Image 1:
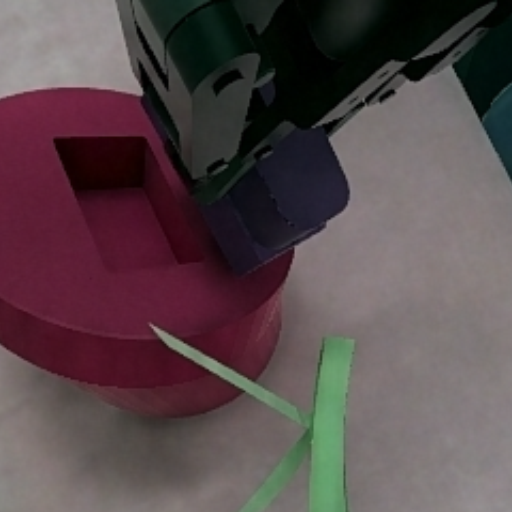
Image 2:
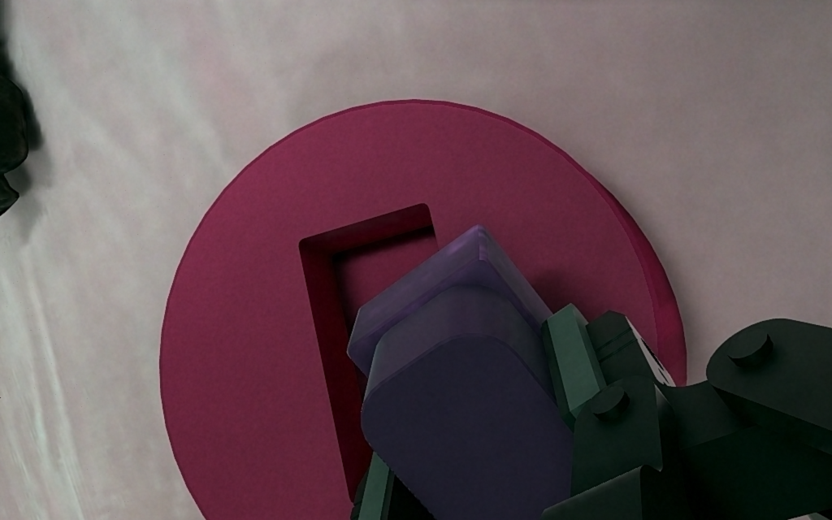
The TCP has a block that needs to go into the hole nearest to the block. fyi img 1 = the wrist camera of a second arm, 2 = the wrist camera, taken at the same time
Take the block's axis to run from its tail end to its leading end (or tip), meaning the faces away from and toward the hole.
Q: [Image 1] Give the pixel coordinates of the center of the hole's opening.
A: (127, 198)
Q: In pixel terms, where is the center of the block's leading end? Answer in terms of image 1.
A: (226, 176)
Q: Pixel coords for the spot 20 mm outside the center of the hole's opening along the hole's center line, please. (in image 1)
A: (129, 148)
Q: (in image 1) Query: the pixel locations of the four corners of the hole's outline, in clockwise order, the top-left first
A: (51, 137), (145, 135), (206, 261), (106, 273)
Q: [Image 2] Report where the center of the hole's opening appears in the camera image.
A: (389, 351)
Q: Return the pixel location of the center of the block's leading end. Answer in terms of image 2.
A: (509, 381)
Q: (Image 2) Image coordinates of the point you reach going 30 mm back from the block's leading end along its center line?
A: (519, 465)
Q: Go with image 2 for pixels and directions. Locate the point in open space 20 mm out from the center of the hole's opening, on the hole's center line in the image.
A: (362, 347)
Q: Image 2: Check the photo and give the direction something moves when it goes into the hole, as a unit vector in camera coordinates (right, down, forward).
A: [0.26, 0.15, 0.95]
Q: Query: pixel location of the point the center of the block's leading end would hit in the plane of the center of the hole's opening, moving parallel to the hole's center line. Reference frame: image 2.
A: (522, 381)
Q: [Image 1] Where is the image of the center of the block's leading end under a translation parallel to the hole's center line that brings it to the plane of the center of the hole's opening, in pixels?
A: (217, 220)
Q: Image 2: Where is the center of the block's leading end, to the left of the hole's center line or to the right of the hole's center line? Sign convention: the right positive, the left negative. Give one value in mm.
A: 31.8
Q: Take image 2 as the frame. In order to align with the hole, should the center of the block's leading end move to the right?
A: no
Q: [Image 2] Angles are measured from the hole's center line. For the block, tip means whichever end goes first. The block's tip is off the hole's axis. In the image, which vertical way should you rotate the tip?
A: Down
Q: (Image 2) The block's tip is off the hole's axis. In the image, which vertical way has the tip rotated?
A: Up
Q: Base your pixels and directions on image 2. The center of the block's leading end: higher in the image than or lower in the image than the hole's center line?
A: lower
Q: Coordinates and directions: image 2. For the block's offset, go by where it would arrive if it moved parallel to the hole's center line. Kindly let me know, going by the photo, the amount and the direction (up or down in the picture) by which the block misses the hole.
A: Down, 7.2 mm
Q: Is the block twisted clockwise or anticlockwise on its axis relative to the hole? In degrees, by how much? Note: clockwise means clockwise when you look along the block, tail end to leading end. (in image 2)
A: anticlockwise, 20°
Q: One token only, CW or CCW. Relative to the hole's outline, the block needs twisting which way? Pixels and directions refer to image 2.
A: CW
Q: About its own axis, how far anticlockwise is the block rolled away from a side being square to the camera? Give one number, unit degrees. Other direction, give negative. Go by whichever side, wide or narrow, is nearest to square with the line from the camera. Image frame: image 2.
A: 30
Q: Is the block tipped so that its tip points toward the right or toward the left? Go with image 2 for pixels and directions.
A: Its tip points toward the left.
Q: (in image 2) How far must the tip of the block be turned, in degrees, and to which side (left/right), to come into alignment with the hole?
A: 10 degrees, right
